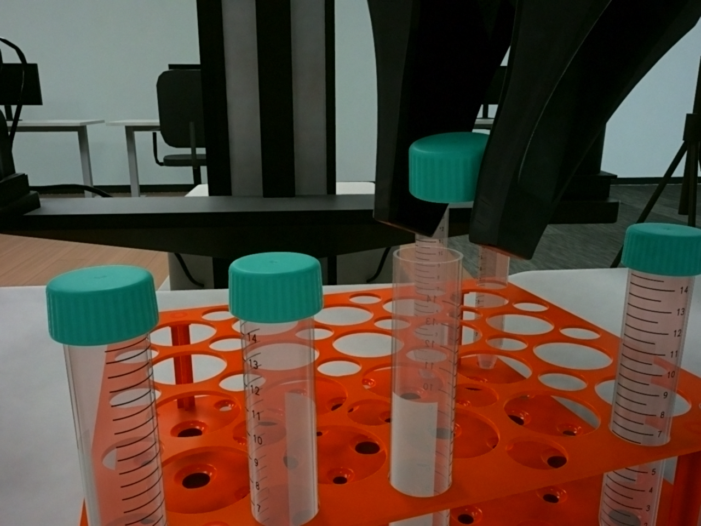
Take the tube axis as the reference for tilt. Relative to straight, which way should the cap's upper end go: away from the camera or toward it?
Its upper end should go away from the camera.

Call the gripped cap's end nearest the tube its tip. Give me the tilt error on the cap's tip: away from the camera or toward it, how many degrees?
Away from the camera, 11°

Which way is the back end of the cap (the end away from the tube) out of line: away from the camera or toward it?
Toward it

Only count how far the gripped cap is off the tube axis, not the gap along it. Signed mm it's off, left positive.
-6 mm

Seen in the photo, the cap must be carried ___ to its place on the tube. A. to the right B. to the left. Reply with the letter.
B

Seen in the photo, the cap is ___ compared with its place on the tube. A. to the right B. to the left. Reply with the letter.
A

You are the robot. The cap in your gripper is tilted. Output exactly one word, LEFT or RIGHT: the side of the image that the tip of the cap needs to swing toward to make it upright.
LEFT
